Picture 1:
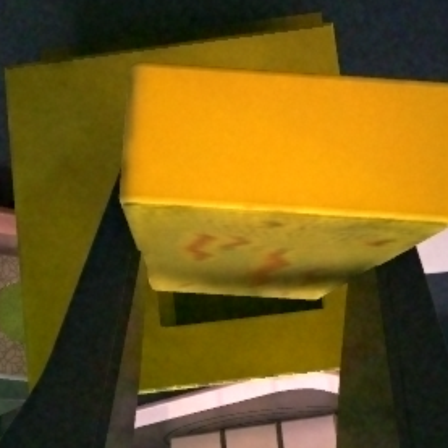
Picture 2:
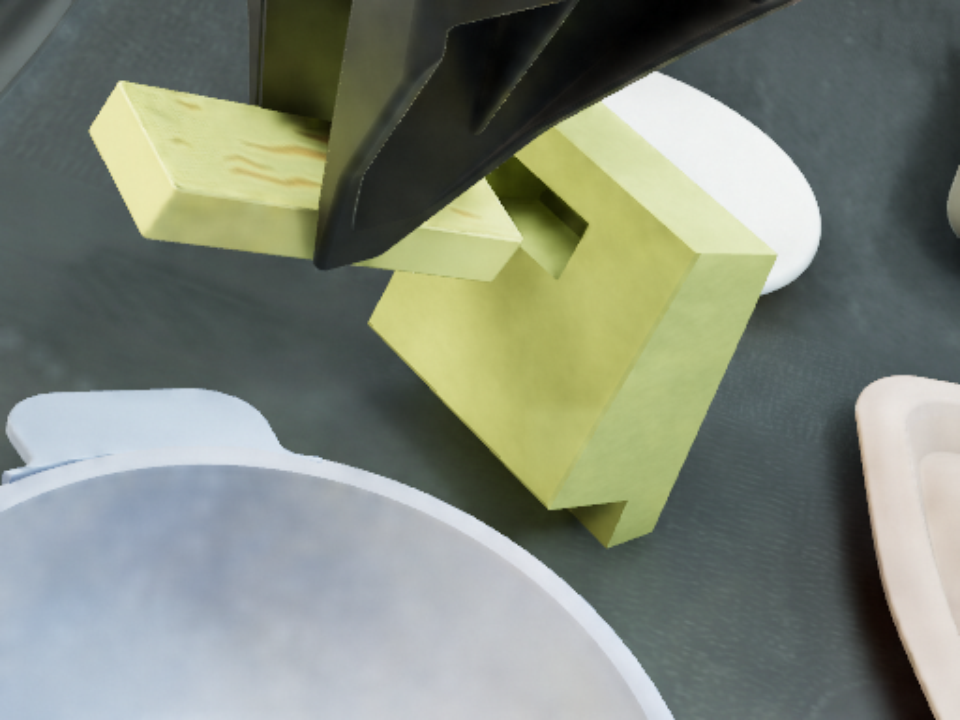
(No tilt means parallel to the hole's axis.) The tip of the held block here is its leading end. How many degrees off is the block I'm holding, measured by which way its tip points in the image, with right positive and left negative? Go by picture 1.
-7°

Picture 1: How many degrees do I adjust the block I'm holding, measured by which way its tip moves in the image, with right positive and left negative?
7°

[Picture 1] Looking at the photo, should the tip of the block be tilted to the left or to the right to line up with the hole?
To the right.

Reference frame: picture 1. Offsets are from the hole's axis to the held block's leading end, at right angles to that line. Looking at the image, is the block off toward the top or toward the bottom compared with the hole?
It's off toward the top of the image.

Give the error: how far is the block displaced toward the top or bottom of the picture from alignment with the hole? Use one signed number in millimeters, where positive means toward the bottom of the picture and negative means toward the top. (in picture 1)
-2 mm

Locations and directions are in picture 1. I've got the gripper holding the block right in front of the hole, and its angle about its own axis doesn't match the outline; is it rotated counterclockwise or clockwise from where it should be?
It's rotated 10° clockwise from where it should be.

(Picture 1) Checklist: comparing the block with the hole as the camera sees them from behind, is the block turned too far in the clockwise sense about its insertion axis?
Yes
